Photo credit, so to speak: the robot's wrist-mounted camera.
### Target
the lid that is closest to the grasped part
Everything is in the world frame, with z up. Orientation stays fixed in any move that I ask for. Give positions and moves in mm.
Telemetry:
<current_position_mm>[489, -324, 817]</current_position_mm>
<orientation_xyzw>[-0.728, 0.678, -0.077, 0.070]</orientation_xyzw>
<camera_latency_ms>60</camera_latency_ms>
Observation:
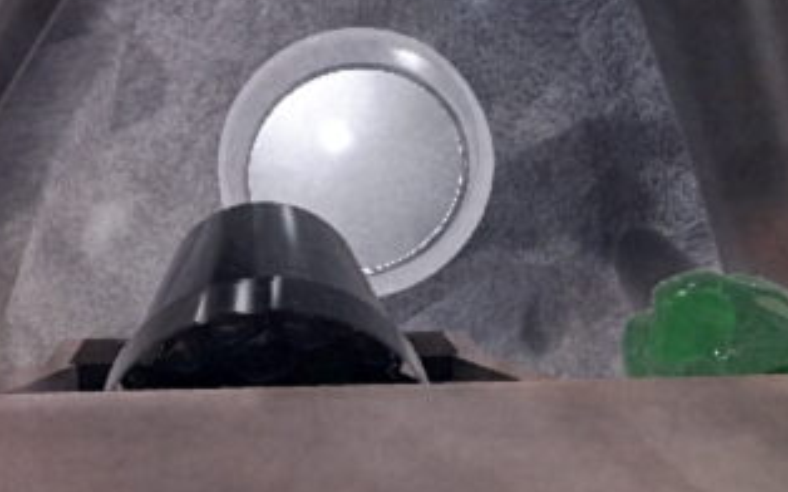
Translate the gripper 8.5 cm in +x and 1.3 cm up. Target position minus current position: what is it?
[85, 0, 13]
